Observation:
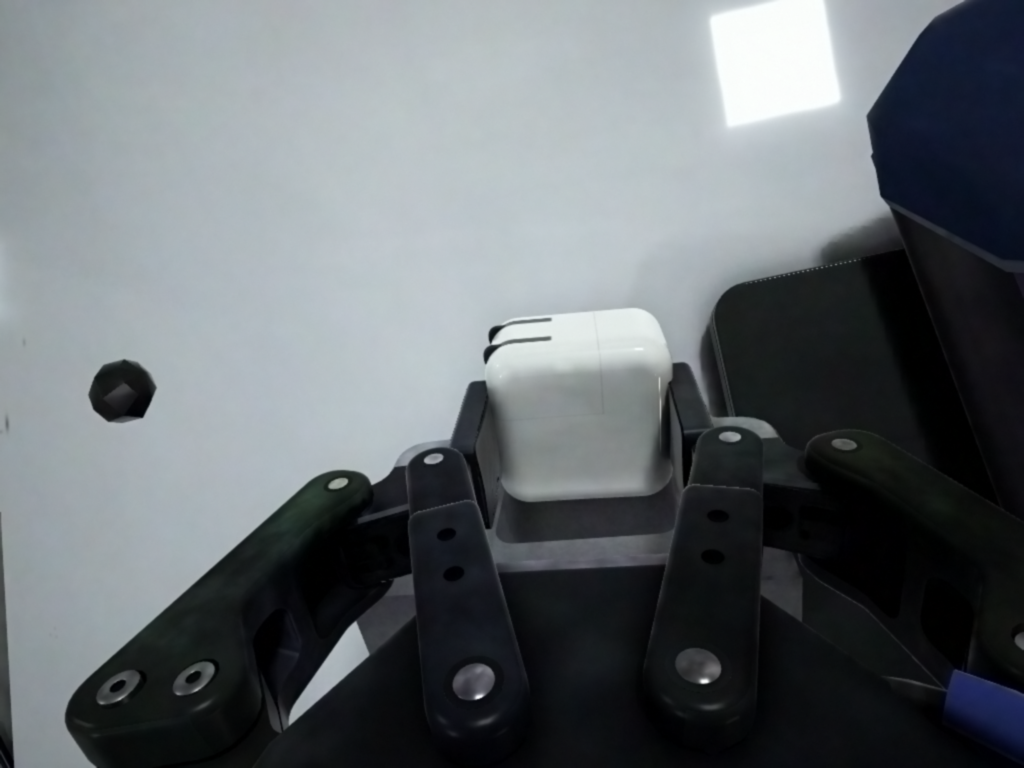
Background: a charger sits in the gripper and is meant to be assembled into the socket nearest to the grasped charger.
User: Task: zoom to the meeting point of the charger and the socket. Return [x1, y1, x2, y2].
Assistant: [370, 220, 770, 620]
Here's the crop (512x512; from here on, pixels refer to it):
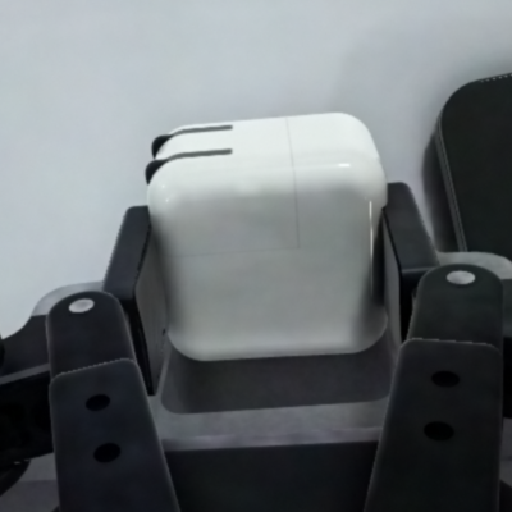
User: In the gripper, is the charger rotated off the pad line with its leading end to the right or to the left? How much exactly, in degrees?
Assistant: 1 degree left
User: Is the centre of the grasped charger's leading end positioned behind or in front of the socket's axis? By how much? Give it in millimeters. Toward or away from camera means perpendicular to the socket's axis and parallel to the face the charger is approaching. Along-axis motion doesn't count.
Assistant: 9.1 mm behind
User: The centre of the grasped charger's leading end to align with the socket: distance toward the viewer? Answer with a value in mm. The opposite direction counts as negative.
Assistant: 9.1
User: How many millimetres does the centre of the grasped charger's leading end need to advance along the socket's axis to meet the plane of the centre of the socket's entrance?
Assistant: 1.8 mm
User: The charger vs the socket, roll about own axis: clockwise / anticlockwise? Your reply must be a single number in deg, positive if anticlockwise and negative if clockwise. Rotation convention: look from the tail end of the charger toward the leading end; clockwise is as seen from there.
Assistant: 3
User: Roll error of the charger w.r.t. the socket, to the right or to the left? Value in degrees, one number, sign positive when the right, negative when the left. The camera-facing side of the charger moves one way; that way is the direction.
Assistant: 3
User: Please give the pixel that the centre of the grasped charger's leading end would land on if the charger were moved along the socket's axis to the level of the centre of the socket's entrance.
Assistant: [277, 333]
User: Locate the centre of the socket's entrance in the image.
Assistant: [276, 359]
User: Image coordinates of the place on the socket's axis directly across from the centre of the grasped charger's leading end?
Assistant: [275, 352]
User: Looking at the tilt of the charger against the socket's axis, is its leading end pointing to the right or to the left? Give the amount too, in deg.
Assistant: 4 degrees left
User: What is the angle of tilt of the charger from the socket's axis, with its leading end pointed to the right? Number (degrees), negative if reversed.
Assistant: -4
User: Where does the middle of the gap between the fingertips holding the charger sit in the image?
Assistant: [269, 236]
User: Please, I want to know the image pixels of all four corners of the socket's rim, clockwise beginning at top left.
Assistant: [176, 326], [383, 308], [400, 399], [156, 416]
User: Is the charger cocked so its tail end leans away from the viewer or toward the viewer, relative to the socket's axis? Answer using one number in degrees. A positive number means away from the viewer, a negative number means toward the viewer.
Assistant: -1
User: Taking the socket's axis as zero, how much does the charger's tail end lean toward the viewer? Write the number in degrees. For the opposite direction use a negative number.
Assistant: 1
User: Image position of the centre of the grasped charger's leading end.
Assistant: [275, 327]
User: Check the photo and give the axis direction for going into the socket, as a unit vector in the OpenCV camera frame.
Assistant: [0.19, 0.89, 0.42]
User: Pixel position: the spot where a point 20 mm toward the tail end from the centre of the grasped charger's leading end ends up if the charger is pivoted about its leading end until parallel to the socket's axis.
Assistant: [262, 248]
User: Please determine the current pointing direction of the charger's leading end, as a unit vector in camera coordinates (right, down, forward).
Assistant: [0.12, 0.89, 0.45]
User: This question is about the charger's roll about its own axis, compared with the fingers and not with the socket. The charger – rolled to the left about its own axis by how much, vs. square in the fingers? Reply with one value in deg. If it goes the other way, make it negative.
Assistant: -1
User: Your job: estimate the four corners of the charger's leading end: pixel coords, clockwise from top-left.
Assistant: [191, 300], [358, 290], [374, 357], [185, 367]
